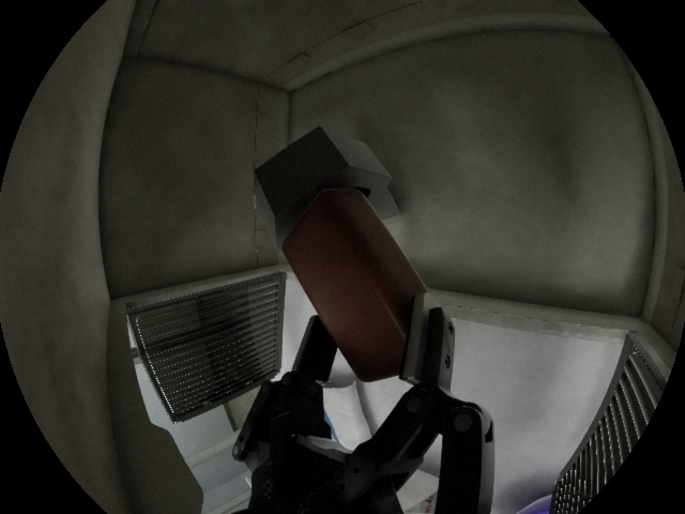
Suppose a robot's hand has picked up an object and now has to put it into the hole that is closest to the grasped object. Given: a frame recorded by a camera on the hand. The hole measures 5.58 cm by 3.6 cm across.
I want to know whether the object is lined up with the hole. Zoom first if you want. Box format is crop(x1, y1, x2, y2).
crop(140, 60, 500, 420)
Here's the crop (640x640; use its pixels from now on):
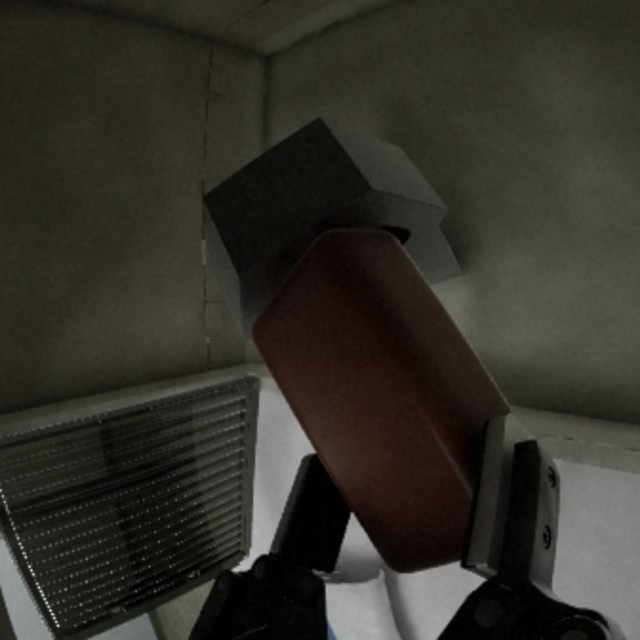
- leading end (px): (312,275)
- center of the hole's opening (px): (343,275)
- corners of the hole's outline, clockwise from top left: (358,221), (418,230), (332,313), (269,321)
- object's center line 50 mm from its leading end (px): (393,405)
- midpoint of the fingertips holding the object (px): (412,434)
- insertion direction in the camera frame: [-0.48, -0.85, 0.23]
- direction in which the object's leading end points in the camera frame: [-0.52, -0.83, 0.20]
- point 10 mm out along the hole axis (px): (355,296)
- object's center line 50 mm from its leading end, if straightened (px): (387,408)
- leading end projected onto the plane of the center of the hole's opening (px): (308,269)

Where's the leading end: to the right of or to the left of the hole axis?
left

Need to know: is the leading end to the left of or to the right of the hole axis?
left

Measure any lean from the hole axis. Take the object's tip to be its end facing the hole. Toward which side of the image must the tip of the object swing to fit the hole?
Right

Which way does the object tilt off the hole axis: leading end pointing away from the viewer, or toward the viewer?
toward

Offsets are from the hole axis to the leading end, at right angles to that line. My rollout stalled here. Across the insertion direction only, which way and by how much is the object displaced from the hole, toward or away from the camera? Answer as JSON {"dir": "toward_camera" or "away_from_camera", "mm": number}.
{"dir": "toward_camera", "mm": 19.1}

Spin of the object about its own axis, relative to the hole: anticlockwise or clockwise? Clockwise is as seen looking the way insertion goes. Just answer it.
anticlockwise

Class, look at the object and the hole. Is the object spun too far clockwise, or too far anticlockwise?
anticlockwise
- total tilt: 3°
